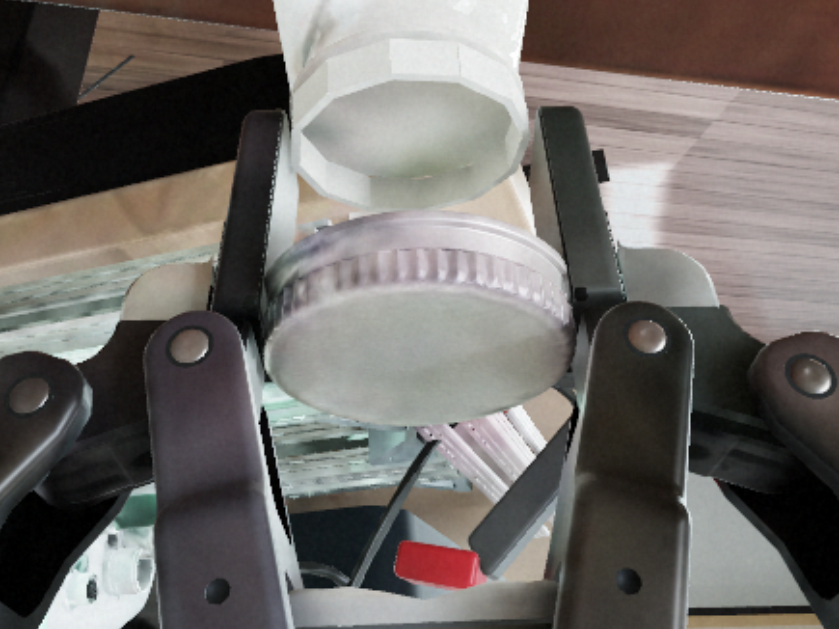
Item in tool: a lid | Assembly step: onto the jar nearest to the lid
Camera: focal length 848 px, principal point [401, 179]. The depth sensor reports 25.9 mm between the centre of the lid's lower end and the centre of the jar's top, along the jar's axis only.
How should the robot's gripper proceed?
Swing the lid's tail end 5° away from the camera, pivoting on its leading end. Then push it straight on.
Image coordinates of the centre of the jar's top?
[409, 151]
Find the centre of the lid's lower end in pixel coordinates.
[416, 300]
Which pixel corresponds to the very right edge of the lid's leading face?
[572, 292]
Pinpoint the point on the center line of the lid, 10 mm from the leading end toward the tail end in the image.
[419, 364]
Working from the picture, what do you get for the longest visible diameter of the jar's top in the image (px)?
239 px
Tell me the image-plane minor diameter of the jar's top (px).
140 px
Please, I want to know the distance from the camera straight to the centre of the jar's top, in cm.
13.5 cm
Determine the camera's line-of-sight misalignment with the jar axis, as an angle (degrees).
55°
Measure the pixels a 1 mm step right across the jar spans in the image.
6.3
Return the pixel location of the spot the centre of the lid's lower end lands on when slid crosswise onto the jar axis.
[418, 299]
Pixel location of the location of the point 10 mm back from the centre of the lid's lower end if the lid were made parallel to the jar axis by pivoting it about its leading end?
[420, 367]
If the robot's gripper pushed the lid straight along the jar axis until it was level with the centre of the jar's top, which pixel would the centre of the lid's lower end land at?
[407, 152]
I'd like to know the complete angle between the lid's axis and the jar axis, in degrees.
5°
